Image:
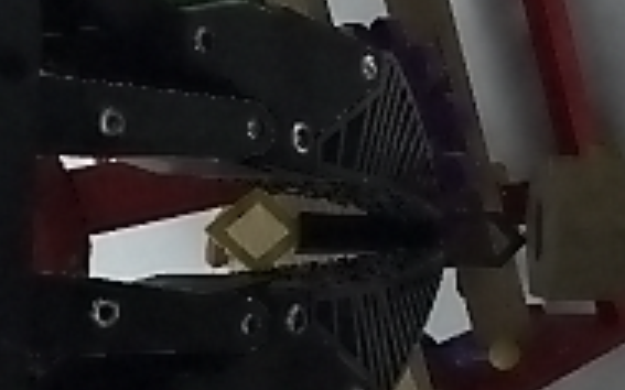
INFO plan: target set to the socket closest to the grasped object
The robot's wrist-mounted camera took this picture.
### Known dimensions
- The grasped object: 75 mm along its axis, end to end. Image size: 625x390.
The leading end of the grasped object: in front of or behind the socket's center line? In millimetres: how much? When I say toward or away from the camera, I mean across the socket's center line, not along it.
Hard to tell from this view: somewhere between 8 mm in front and 10 mm behind. I'd look again from closer, or from another side.

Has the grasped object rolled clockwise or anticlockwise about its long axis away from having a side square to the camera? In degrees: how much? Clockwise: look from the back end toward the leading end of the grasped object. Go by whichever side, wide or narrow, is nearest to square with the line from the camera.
Can't tell exactly from this view: somewhere between 1° clockwise and 27° anticlockwise. A closer look or another angle would help.

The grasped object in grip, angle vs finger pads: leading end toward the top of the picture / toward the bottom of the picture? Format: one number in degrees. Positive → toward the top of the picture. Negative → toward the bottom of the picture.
0

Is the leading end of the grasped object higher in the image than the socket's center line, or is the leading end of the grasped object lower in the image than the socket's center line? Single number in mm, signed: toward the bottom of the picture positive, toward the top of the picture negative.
4

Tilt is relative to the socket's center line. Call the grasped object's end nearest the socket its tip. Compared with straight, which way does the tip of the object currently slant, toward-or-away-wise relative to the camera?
Away from the camera

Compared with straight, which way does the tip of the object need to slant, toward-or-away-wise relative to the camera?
Toward the camera

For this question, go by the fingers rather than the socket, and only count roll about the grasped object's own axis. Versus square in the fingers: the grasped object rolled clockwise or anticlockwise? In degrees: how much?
Hard to tell from this view: somewhere between 1° clockwise and 27° anticlockwise. A closer look or another angle would help.

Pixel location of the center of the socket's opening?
[538, 228]

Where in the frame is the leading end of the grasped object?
[525, 241]

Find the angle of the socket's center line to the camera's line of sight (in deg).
78°

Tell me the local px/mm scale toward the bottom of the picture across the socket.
3.7

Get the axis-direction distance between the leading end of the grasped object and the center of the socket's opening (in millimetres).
3 mm

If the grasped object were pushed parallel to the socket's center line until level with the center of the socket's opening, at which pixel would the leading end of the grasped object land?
[537, 241]

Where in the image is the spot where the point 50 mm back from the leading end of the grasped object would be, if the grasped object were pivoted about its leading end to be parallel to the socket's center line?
[324, 237]
